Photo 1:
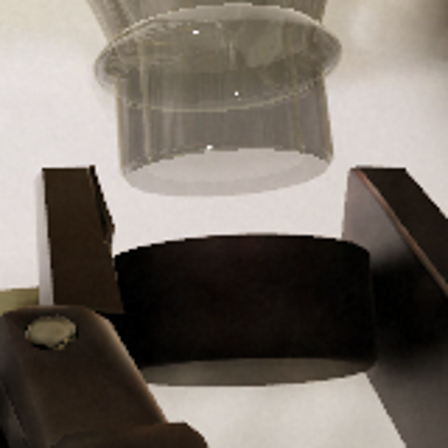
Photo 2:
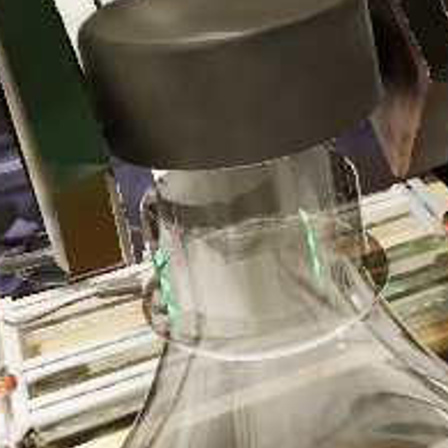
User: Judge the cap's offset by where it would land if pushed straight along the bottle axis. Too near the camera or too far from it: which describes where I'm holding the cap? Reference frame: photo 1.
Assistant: Too far from it.
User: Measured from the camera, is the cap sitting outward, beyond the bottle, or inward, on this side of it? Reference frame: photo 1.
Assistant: Outward
